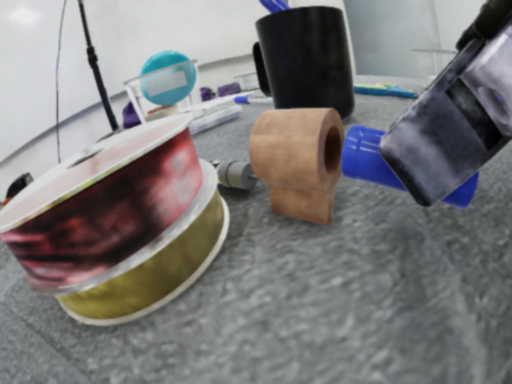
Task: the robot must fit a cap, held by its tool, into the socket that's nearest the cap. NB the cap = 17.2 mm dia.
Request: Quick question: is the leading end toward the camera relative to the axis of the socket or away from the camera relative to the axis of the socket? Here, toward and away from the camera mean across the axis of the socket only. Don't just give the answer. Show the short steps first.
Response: Leading end at (348, 150), socket at (333, 150)
Gap along the axis ≈ 7.1 mm
Pushed straight in, it lands at (328, 148)
Its miss has a component of 5.3 px toward the camera
Scale that way ≈ 0.96 px/mm
Offset = 5.3 / 0.96 = 5.5 mm
So: toward

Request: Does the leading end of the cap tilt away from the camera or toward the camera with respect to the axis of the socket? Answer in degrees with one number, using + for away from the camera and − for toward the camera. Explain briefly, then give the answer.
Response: Leading end at (348, 150)
30 mm back along its center line: (440, 173)
If it were straight, that would be at (442, 161)
The difference has a component of 0.3 px away from the camera
At about 0.46 px/mm, that's 0.3 / 0.46 = 0.7 mm
Its back end leans asin(0.7 / 30) = 1° that way, so its leading end points toward the camera
So: -1

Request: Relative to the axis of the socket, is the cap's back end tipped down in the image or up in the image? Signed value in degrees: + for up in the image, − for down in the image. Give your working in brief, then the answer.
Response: Leading end at (348, 150)
30 mm back along its center line: (440, 173)
If it were straight, that would be at (442, 161)
The difference has a component of 12.3 px down in the image
At about 3.47 px/mm, that's 12.3 / 3.47 = 3.5 mm
Its back end leans asin(3.5 / 30) = 7° that way, so its leading end points up in the image
So: -7
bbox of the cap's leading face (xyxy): [340, 123, 355, 176]
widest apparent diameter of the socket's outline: 51 px
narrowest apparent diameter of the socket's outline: 16 px
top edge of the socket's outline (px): (334, 125)
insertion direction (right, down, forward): [-0.79, -0.15, 0.59]
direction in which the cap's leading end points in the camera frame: [-0.79, -0.26, 0.55]
